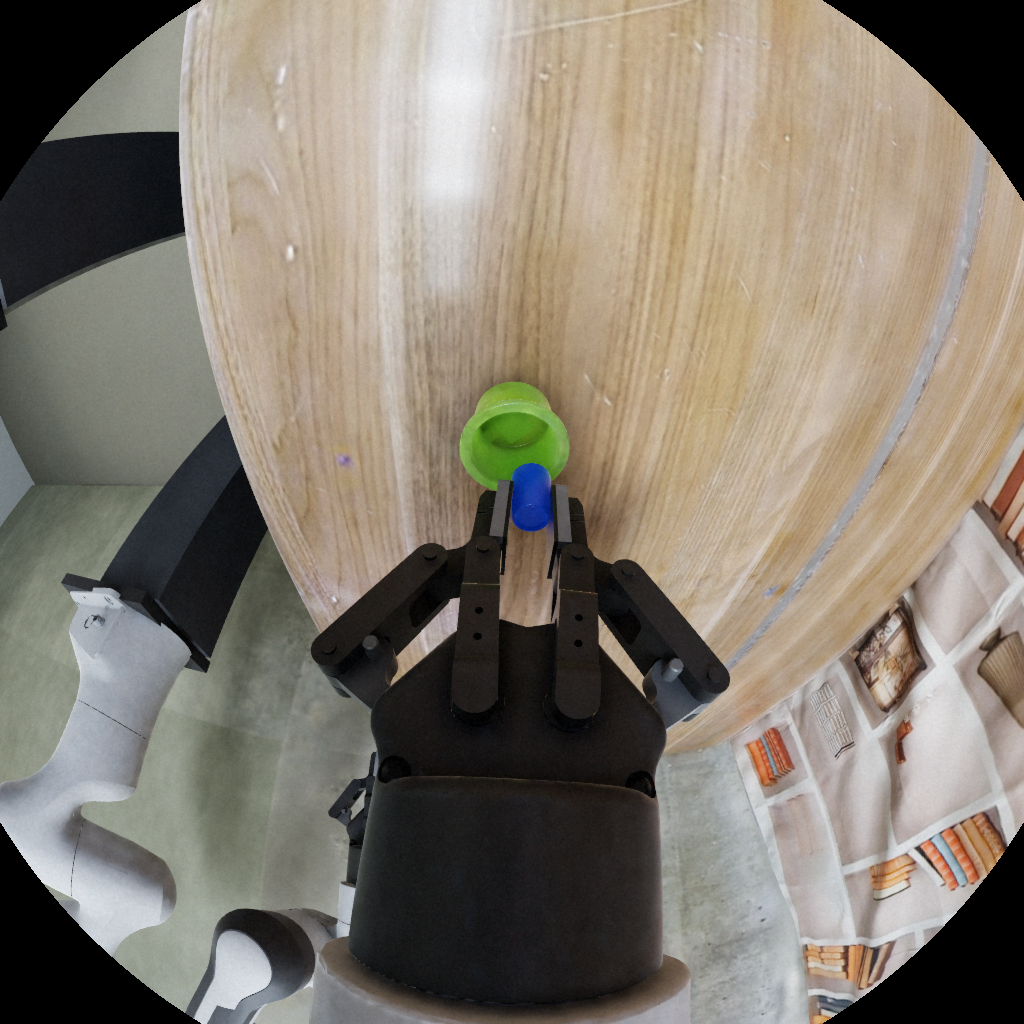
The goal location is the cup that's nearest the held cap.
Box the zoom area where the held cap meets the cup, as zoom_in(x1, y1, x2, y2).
zoom_in(430, 410, 620, 600)
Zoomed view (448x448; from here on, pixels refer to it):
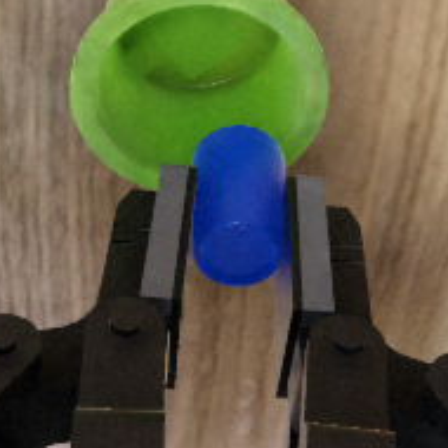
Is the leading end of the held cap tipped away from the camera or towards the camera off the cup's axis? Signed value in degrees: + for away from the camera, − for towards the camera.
+1
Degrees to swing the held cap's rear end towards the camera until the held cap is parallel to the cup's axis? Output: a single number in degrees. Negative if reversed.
-1
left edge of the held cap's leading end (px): (192, 163)
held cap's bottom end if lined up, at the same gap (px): (200, 117)
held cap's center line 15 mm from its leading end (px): (238, 210)
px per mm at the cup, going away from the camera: 4.2
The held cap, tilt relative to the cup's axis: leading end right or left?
right
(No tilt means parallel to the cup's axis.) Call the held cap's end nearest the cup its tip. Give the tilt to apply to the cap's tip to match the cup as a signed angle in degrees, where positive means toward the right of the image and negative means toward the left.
-3°
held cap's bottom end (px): (238, 162)
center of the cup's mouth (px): (199, 98)
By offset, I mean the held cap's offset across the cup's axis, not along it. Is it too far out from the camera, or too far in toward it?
Too far out from the camera, 11.5 mm.
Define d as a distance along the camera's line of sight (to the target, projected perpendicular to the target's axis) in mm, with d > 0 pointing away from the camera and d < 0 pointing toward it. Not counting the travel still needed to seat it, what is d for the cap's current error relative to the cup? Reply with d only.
11.5
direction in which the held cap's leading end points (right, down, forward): [0.04, -0.66, 0.75]
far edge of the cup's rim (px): (206, 180)
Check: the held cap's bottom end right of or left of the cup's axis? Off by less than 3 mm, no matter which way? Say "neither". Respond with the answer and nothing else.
right
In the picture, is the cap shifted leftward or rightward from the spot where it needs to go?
It's shifted rightward.
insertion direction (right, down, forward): [-0.02, -0.68, 0.73]
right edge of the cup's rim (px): (305, 92)
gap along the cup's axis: 6.6 mm
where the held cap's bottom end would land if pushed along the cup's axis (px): (236, 142)
